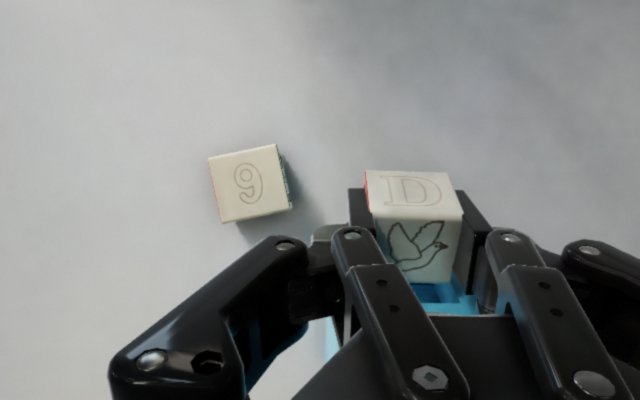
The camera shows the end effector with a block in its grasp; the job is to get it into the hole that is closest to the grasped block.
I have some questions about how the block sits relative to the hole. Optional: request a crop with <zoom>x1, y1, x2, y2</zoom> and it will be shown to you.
<zoom>300, 150, 490, 340</zoom>
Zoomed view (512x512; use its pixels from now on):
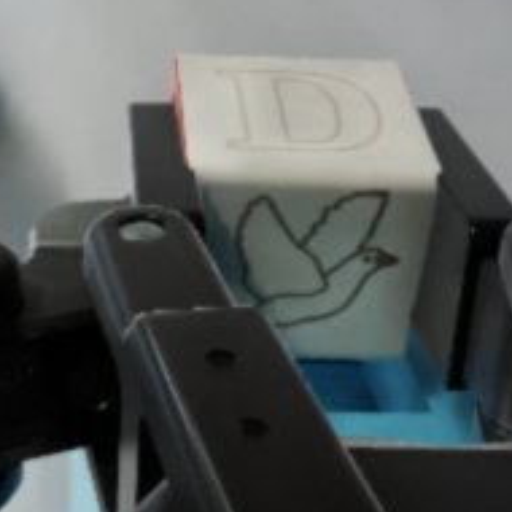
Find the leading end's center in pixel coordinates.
(273,290)
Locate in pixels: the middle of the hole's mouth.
(289,345)
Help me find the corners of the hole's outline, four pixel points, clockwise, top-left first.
(166,286), (372,290), (432,413), (191,410)
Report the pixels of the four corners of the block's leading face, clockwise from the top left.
(159,223), (364,230), (404,367), (168,358)
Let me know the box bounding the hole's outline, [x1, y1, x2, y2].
[166, 286, 432, 413]
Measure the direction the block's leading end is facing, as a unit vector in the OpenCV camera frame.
[-0.02, 0.84, 0.54]
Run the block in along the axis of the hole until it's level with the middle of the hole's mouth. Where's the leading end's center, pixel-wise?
(267,341)
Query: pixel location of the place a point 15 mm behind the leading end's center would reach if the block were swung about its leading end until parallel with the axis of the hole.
(285,194)
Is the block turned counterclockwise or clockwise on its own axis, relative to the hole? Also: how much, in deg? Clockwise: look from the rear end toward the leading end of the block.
Clockwise, 3°
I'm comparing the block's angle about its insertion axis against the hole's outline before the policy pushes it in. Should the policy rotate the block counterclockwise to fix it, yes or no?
Yes.
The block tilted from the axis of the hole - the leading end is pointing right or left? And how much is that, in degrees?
Left, 1°
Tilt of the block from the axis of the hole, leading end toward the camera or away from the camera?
Away
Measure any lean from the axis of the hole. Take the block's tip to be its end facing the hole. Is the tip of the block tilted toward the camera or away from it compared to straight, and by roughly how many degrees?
Away from the camera, 8°
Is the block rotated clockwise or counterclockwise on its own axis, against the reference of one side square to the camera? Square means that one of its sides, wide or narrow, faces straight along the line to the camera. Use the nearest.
Counterclockwise
